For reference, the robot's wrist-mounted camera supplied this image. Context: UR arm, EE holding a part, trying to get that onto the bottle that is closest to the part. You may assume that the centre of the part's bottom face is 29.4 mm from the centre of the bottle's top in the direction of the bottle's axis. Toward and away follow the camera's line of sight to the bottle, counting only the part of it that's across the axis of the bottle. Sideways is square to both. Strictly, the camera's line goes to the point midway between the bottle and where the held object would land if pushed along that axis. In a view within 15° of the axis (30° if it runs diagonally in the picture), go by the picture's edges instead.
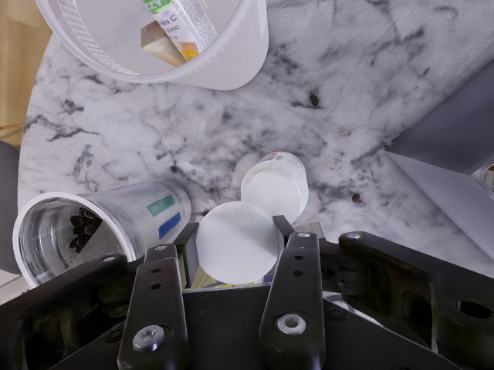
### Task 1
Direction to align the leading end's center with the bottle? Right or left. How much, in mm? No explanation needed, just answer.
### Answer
Right, 9.4 mm
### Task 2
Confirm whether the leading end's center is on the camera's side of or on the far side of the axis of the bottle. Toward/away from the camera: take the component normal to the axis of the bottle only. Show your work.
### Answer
Leading end at [237, 238], bottle at [270, 203]
Gap along the axis ≈ 29.4 mm
Pushed straight on, it lands at [247, 220]
Its miss has a component of 24.9 px away from the camera
Scale that way ≈ 1.35 px/mm
Offset = 24.9 / 1.35 = 18.4 mm
Answer: Far side
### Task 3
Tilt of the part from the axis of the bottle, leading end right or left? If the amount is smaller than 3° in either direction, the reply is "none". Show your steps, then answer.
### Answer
Leading end at [237, 238]
10 mm back along its center line: [237, 247]
If it were straight, that would be at [232, 247]
The difference has a component of 3.9 px right
At about 1.84 px/mm, that's 3.9 / 1.84 = 2.1 mm
Its back end leans asin(2.1 / 10) = 12° that way, so its leading end points left
Answer: Left
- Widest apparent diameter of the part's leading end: 80 px
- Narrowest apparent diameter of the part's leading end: 72 px
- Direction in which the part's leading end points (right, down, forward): [-0.02, -0.25, 0.97]
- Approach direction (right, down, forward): [0.20, -0.23, 0.95]
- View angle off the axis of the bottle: 19°
